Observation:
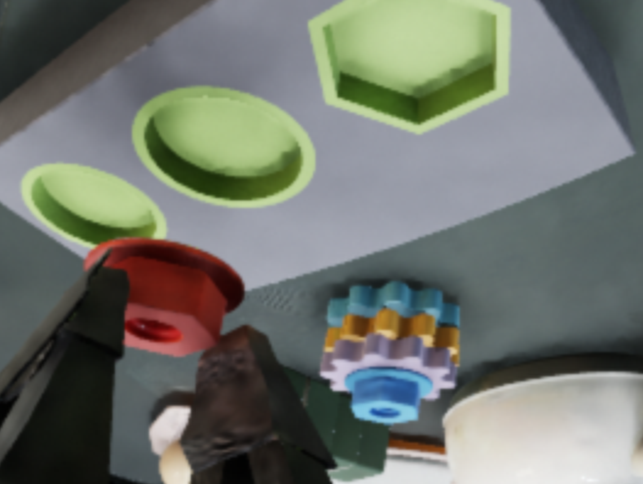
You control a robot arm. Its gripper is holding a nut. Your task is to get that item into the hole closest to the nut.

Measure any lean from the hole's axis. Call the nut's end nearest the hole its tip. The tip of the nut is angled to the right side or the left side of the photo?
It is angled to the left side.
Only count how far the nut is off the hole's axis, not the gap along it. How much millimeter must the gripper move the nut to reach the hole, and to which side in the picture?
5 mm to the right
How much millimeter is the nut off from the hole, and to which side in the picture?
5 mm to the left
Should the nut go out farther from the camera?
No
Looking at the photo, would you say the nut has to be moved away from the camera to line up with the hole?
No
